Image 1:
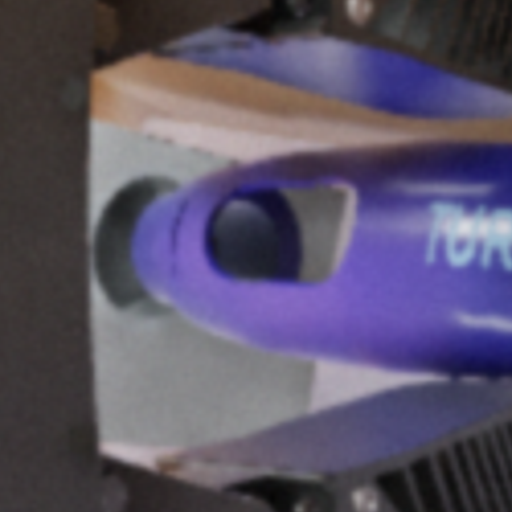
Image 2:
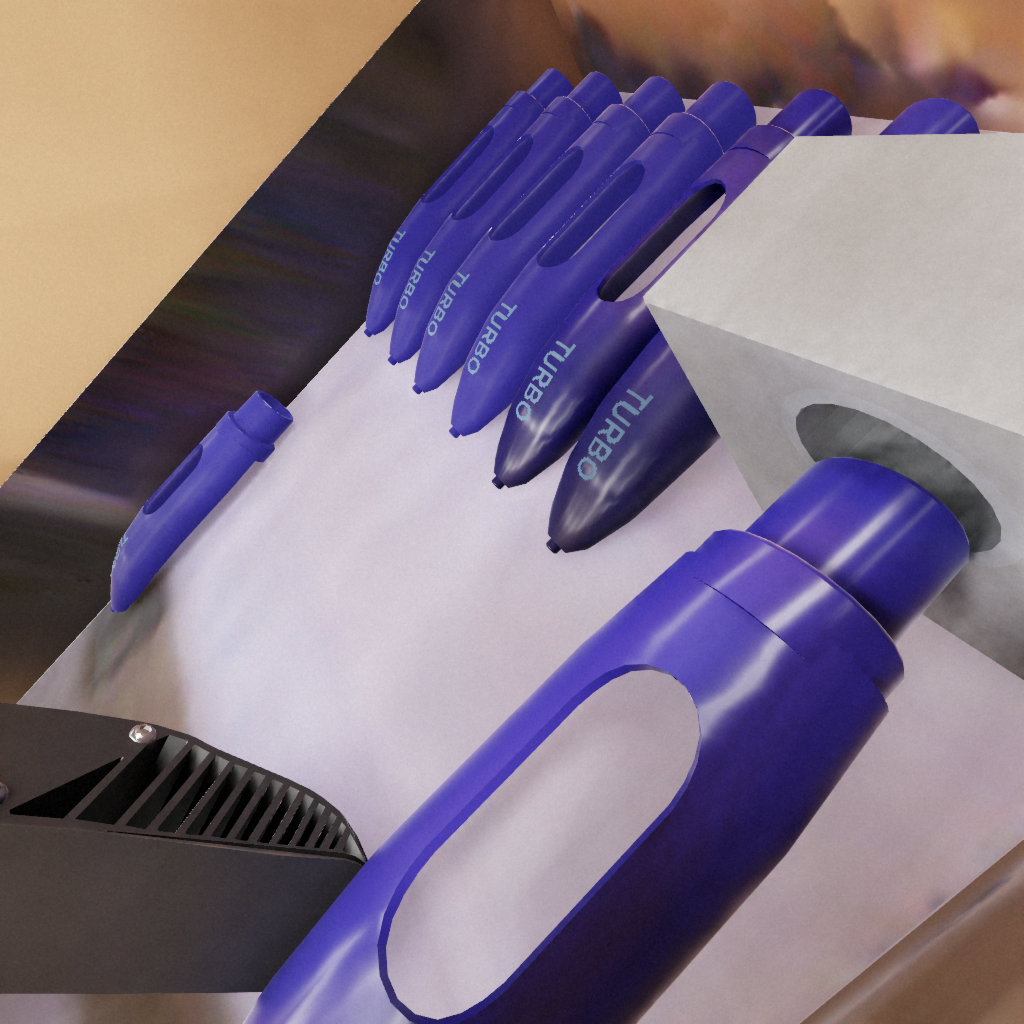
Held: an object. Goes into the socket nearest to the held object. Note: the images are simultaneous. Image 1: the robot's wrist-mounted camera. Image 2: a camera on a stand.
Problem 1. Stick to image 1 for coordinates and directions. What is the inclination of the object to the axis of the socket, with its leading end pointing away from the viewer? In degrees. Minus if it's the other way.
6

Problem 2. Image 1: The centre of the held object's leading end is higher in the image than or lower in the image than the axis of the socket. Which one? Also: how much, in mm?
Higher, 1.2 mm

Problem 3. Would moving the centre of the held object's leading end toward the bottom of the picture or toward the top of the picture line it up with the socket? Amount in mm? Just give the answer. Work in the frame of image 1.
Down, 1.2 mm

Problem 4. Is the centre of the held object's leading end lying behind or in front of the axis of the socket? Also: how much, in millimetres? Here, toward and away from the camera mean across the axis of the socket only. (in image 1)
Behind, 5.5 mm

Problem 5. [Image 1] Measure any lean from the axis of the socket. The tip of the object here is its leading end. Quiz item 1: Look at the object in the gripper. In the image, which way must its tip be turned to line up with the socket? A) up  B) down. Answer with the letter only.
A

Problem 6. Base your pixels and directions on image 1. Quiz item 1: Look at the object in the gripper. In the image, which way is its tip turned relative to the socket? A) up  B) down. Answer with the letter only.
B
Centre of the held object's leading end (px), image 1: (177, 248)
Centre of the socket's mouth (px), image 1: (151, 247)
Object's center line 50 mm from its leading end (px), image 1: (294, 253)
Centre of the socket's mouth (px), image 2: (885, 477)
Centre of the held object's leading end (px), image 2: (884, 510)
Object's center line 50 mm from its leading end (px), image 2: (660, 750)
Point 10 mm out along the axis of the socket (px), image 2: (834, 526)
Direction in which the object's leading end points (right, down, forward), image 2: [0.70, -0.71, 0.05]
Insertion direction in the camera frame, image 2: [0.69, -0.72, -0.08]
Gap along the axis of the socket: 2.2 mm
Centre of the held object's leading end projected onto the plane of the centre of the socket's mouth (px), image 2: (895, 499)
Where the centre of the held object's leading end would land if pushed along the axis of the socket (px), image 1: (172, 247)
